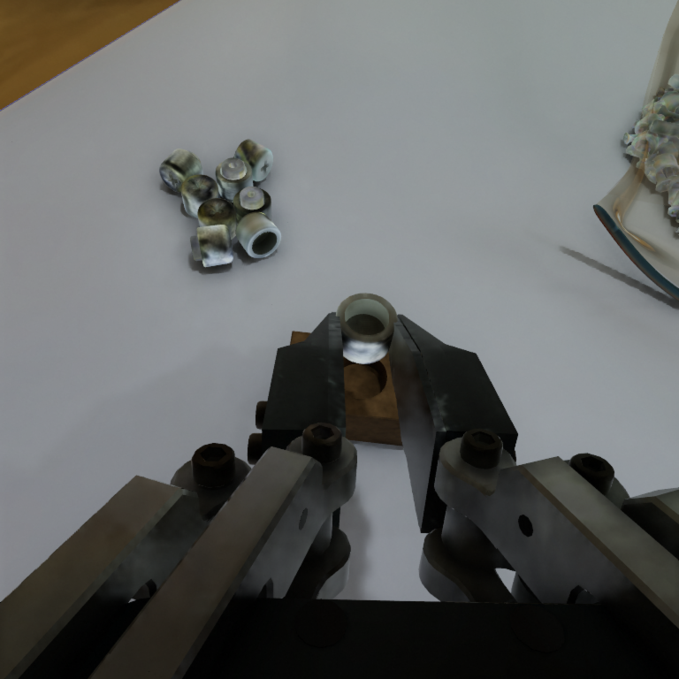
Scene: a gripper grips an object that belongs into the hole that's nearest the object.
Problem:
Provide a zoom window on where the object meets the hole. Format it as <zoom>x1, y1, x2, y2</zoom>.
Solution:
<zoom>260, 280, 430, 450</zoom>
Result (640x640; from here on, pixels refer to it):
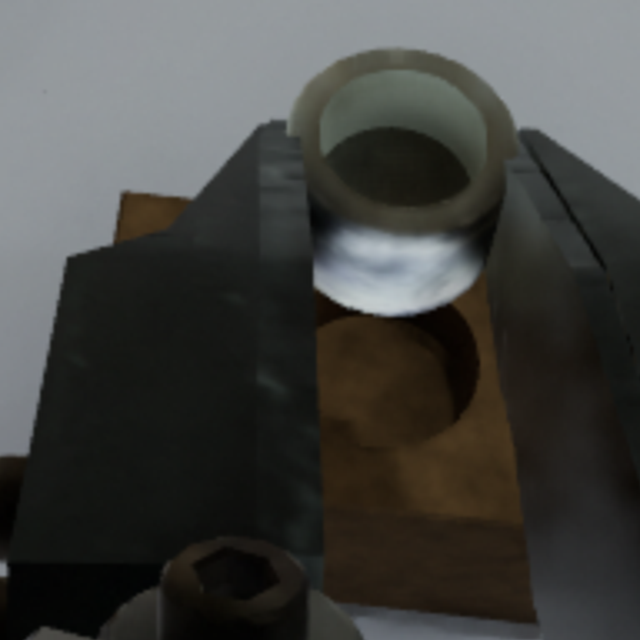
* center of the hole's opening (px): [381, 358]
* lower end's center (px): [386, 235]
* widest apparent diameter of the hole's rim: 198 px
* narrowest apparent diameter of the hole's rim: 172 px
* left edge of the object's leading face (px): [283, 214]
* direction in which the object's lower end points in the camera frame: [-0.06, 0.54, 0.84]
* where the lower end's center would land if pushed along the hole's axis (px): [351, 411]

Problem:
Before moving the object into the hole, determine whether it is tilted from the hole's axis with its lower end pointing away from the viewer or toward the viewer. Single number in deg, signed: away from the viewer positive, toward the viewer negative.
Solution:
-1

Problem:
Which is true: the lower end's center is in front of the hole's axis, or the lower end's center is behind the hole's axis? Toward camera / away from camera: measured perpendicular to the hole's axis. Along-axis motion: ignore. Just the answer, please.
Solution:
in front
